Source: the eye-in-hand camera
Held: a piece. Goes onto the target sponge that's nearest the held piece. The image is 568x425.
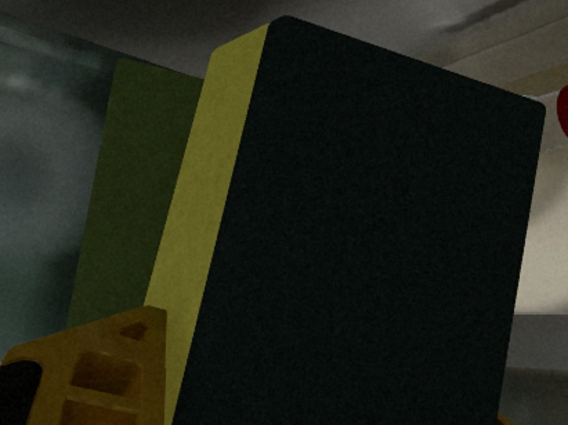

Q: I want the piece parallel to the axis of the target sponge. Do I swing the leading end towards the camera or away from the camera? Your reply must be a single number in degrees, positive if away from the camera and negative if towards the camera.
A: -10.0
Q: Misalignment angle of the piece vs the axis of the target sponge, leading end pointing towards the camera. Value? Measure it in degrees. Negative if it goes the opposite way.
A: -10.0
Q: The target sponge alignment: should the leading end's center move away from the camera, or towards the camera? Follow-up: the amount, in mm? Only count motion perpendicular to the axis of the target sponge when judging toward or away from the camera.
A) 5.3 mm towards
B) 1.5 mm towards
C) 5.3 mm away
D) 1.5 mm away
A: A
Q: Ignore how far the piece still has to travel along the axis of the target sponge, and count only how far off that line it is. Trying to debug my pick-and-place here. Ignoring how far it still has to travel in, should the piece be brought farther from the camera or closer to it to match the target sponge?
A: Closer
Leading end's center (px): (317, 265)
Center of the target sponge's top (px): (216, 242)
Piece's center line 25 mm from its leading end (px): (366, 258)
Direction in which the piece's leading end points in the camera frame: [-0.45, 0.20, 0.87]
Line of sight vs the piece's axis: 25.9 deg
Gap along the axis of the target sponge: 42.9 mm
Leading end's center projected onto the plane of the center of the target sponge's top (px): (235, 272)
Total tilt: 10.1 deg
